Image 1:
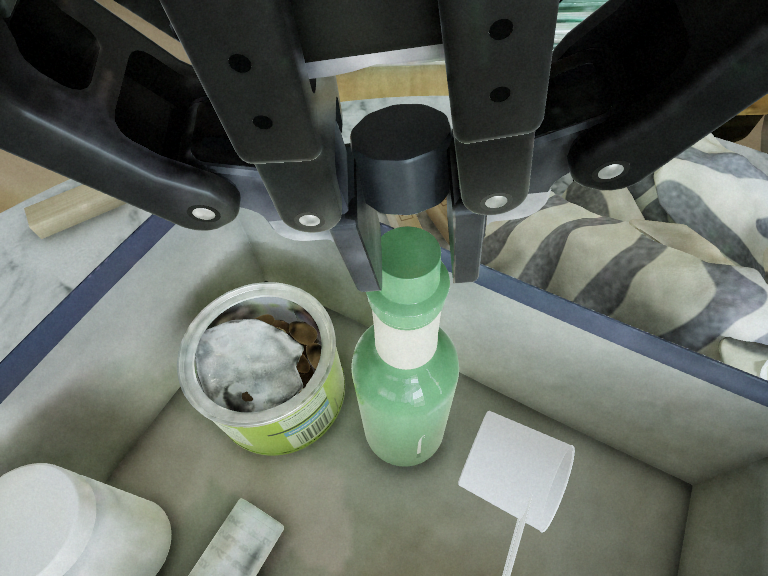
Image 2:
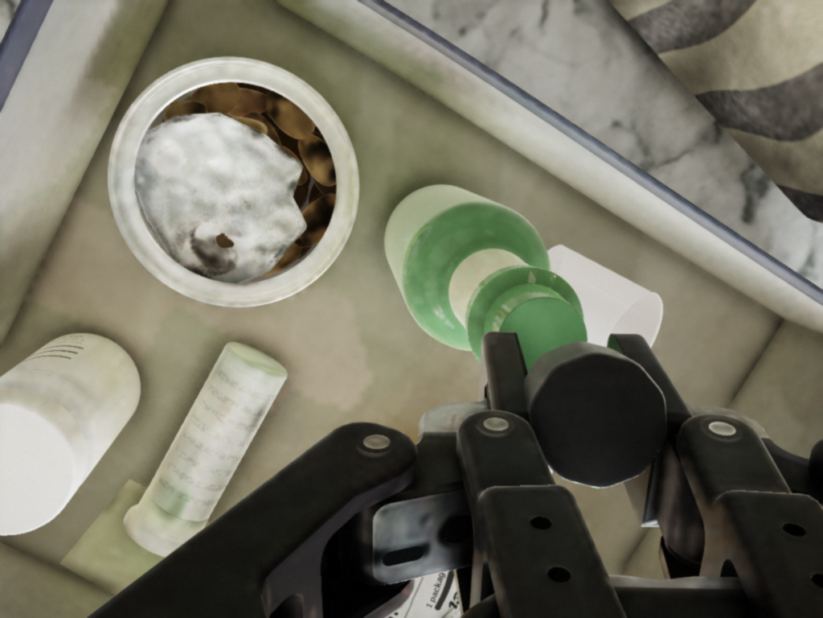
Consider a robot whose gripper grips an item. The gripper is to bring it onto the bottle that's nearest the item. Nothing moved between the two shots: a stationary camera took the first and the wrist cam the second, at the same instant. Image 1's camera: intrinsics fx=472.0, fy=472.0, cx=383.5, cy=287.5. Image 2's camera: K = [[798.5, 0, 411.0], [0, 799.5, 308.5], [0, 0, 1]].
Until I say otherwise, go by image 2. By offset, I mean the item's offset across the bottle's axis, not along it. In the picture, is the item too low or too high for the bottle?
It's too low in the picture.

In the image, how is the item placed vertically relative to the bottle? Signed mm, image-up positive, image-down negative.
-3 mm

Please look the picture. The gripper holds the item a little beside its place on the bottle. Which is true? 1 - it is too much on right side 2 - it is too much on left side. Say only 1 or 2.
2

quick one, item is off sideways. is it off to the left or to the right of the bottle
to the left

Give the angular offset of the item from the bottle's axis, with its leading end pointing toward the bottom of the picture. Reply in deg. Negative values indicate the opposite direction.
+6.4

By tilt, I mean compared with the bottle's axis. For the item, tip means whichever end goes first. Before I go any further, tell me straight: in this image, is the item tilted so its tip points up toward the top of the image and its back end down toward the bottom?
No
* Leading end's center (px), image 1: (406, 184)
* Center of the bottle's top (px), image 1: (407, 251)
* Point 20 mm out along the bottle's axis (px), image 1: (408, 205)
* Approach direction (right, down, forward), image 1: [0.03, 0.55, 0.84]
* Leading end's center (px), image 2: (581, 403)
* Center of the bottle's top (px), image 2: (542, 342)
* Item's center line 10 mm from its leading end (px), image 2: (592, 416)
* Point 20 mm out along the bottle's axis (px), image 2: (568, 368)
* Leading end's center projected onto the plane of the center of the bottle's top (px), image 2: (539, 357)
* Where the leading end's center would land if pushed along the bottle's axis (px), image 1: (405, 260)
